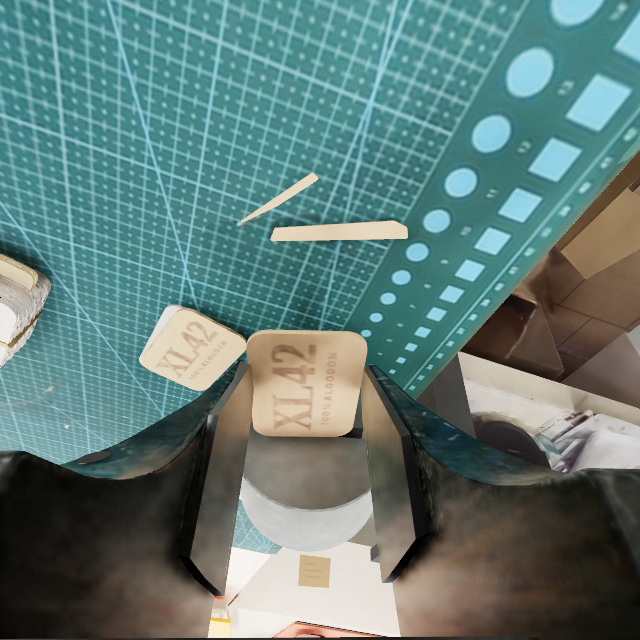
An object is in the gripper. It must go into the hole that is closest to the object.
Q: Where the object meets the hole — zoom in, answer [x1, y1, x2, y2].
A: [200, 300, 400, 500]
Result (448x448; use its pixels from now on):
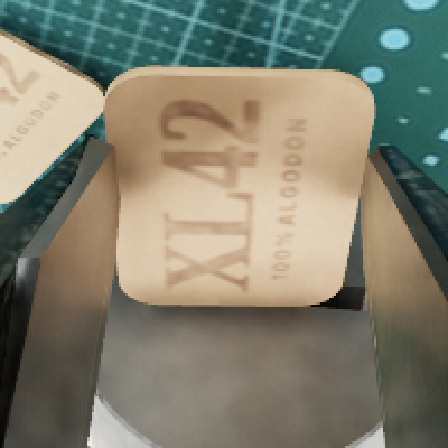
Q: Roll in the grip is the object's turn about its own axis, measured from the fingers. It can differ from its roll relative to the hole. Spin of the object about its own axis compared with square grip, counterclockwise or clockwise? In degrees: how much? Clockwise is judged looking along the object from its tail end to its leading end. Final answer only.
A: Counterclockwise, 0.8 degrees
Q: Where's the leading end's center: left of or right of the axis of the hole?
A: Left
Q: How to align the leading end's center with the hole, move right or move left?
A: Right
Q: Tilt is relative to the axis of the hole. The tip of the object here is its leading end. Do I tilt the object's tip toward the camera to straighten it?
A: No.
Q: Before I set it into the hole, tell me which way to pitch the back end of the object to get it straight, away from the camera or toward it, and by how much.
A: Toward the camera by 1.7°
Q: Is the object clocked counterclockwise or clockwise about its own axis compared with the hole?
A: Counterclockwise
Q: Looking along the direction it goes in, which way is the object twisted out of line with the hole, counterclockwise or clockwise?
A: It's twisted 5.4° counterclockwise out of line.
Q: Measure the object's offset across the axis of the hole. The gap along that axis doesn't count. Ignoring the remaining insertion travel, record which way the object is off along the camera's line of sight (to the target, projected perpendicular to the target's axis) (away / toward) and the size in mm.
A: Toward, 3.6 mm
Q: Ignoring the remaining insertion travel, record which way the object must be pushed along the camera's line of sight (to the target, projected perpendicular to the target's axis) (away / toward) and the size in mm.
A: Away, 3.6 mm
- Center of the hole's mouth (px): (252, 289)
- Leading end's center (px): (230, 301)
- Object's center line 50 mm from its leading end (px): (239, 115)
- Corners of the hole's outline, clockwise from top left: (140, 267), (366, 287), (366, 311), (136, 291)
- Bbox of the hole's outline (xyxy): [136, 267, 366, 311]
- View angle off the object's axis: 32.4 degrees
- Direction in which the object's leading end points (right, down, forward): [-0.06, 0.74, 0.67]
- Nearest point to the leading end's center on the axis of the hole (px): (252, 285)
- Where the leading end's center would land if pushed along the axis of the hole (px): (230, 305)
